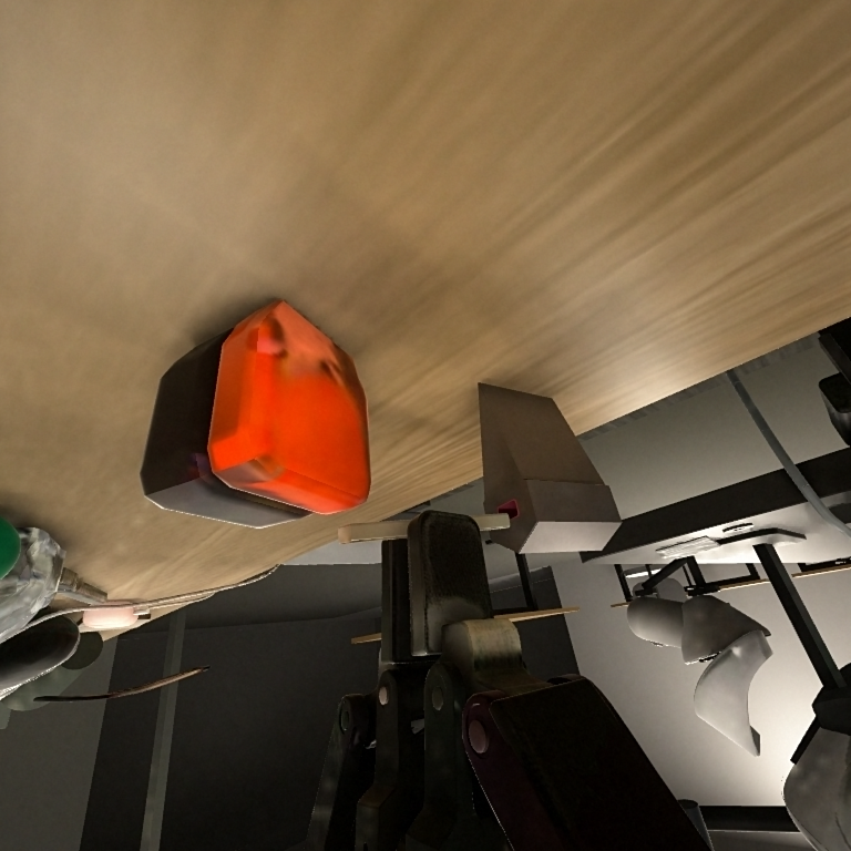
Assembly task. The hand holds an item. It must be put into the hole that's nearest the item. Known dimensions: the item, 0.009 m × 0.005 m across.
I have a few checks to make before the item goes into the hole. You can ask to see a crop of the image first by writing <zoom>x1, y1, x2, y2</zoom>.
<zoom>430, 460, 550, 580</zoom>
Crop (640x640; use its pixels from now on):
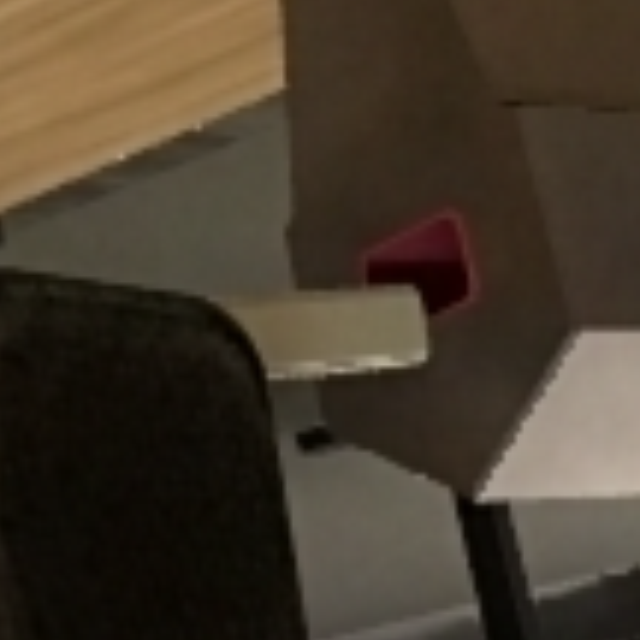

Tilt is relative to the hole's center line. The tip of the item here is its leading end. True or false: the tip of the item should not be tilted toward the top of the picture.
True

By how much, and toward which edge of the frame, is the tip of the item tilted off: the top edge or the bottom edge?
4° toward the top edge

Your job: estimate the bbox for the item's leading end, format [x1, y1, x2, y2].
[327, 283, 434, 373]

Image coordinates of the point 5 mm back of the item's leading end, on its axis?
(323, 333)

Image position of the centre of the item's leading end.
(379, 329)

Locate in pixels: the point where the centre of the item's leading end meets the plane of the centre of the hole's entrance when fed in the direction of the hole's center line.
(417, 329)

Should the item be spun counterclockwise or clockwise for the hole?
Counterclockwise

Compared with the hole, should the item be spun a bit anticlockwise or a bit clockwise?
anticlockwise

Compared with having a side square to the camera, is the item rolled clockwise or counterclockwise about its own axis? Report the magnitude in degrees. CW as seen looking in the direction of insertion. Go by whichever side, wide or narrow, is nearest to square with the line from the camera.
Counterclockwise, 2°

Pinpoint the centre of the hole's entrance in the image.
(416, 276)

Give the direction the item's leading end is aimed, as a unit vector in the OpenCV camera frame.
[0.82, 0.07, 0.56]

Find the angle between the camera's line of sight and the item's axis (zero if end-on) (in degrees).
46°

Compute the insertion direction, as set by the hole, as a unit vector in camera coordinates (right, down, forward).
[0.86, 0.12, 0.49]

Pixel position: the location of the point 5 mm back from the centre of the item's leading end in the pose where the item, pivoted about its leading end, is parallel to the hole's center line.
(320, 328)

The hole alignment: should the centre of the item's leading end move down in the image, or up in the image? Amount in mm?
Up, 3 mm

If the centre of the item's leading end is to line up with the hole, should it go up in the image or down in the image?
Up
